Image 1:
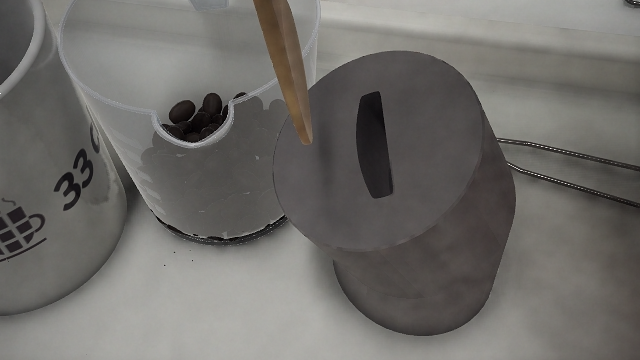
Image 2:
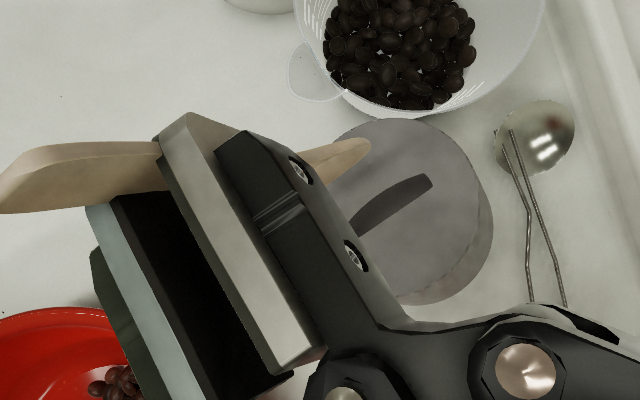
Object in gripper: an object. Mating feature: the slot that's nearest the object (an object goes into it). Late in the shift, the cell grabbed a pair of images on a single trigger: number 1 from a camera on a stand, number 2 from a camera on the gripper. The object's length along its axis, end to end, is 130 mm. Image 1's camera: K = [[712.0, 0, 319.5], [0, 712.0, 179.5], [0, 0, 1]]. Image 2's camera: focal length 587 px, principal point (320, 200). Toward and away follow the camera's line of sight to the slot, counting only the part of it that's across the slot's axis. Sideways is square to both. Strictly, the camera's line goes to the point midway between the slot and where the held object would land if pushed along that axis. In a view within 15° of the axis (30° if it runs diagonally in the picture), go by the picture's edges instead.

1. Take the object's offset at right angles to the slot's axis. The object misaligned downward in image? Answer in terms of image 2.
No

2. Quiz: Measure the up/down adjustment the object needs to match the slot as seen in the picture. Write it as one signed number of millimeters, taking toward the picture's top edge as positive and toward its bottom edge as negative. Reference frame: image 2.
-5.5 mm

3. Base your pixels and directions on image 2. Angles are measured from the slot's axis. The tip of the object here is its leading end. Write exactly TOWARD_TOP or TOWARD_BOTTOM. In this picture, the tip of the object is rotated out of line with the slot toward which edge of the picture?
TOWARD_TOP

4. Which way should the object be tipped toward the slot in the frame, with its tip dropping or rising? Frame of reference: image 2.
dropping

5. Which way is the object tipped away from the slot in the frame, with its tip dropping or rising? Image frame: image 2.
rising

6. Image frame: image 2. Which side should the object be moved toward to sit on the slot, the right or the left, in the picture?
right

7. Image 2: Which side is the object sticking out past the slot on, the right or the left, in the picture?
left

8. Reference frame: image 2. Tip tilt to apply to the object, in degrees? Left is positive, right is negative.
-3°

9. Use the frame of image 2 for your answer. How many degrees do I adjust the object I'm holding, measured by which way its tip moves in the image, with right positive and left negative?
3°

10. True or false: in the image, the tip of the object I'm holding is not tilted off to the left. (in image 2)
False
